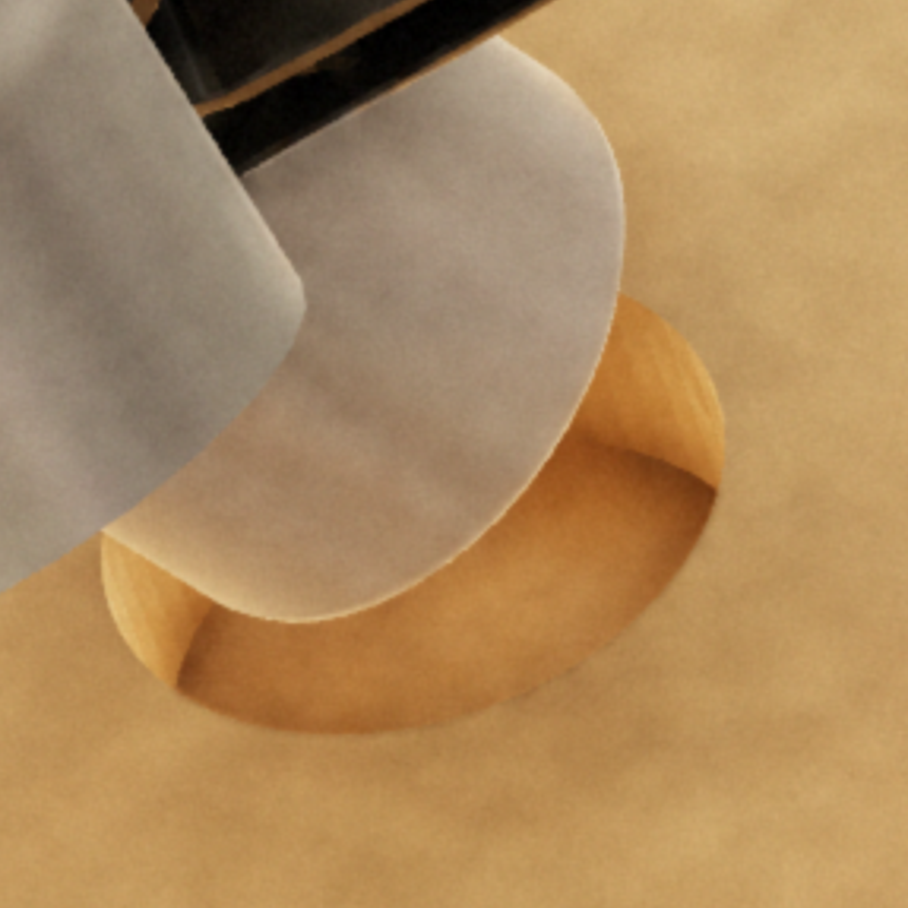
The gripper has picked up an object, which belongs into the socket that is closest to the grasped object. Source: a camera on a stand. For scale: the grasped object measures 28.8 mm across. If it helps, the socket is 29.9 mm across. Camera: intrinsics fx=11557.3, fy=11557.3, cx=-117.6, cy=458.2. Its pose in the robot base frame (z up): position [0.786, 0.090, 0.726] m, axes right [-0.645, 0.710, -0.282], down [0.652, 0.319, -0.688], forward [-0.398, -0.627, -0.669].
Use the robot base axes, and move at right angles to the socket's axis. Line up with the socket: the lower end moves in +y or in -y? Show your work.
Move right ≈ -2.1 mm, along [-0.81, 0.58, 0.00]
Move away from the camera ≈ -0.3 mm, along [-0.58, -0.81, 0.00]
y: -2.1 × 0.58 + -0.3 × -0.81 = -1.0 mm
=> -y
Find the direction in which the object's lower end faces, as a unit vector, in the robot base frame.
[-0.40, 0.26, -0.88]
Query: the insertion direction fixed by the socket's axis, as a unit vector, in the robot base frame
[0.00, 0.00, -1.00]
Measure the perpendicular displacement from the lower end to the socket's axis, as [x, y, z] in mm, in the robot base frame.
[1.9, -0.9, 0.0]
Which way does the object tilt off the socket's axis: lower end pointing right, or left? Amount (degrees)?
right, 29 degrees
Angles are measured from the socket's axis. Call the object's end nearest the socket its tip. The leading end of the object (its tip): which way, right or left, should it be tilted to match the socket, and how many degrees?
Left, 29°
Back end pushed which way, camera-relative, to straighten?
Away from the camera.
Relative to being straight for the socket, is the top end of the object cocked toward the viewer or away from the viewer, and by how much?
Toward the viewer, 2°
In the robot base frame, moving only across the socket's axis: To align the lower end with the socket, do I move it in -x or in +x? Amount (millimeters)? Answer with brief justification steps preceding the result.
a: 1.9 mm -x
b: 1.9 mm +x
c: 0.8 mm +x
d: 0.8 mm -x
Move right ≈ -2.1 mm, along [-0.81, 0.58, 0.00]
Move away from the camera ≈ -0.3 mm, along [-0.58, -0.81, 0.00]
x: -2.1 × -0.81 + -0.3 × -0.58 = 1.9 mm
=> b
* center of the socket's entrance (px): [411, 496]
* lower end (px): [406, 351]
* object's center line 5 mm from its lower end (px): [333, 305]
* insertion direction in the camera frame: [0.28, 0.69, 0.67]
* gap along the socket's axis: 8.3 mm
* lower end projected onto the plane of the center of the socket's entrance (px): [451, 476]
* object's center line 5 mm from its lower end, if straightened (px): [378, 276]
